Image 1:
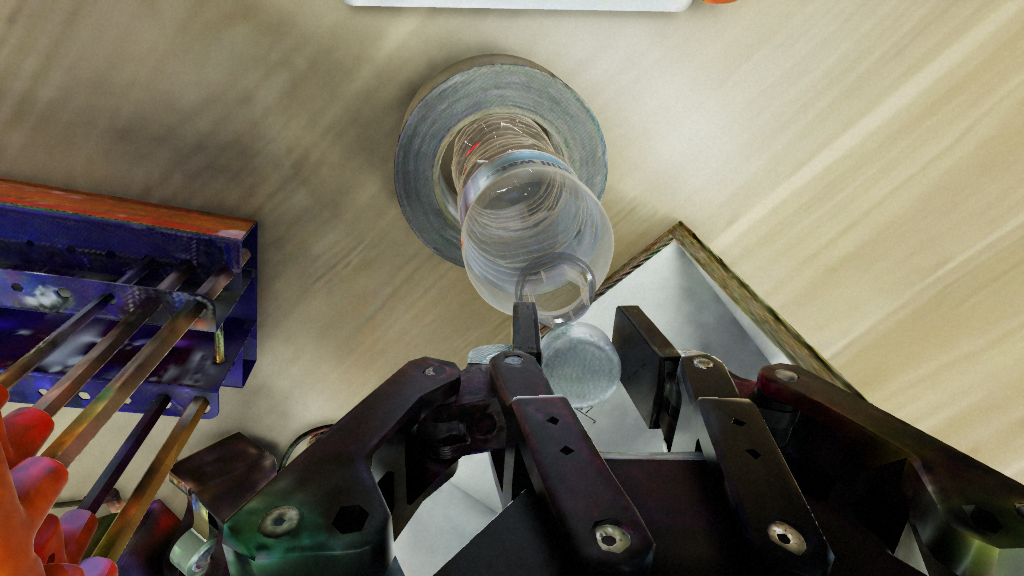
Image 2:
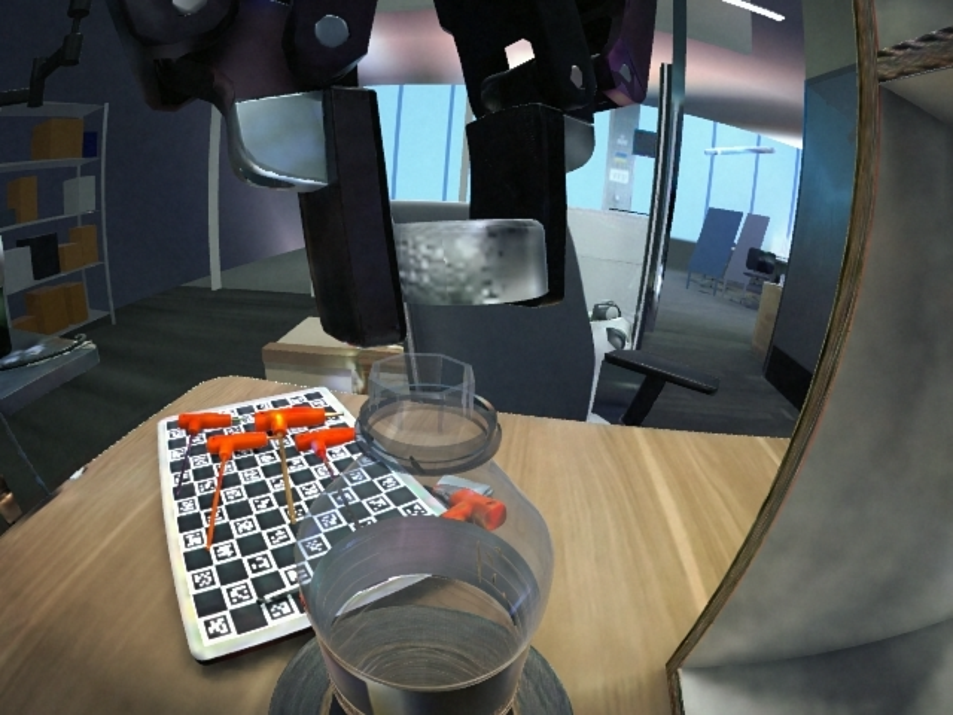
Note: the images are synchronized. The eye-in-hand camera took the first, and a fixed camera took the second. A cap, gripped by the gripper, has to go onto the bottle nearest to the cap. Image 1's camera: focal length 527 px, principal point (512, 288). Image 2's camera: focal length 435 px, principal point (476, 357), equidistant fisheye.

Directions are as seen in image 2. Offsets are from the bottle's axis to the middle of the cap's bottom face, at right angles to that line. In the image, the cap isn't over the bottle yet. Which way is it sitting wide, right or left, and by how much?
Right, 7 mm
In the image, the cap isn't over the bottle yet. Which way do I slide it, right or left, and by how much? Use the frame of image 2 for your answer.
Left, 7 mm
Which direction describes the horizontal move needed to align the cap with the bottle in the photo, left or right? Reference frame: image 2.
Left
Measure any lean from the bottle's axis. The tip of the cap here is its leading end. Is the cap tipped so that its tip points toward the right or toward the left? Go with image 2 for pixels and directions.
Its tip points toward the right.
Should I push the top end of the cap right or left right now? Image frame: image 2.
Right
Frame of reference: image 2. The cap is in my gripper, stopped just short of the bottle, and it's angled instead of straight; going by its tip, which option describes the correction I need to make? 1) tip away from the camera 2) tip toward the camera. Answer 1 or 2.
1
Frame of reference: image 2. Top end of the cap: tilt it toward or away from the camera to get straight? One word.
toward
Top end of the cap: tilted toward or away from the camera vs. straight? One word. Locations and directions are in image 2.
away
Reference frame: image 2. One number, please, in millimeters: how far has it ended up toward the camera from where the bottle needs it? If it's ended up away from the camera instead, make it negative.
+7 mm
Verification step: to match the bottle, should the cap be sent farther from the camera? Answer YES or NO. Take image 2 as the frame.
YES
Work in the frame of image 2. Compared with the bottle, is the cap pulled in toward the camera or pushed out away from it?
Pulled in
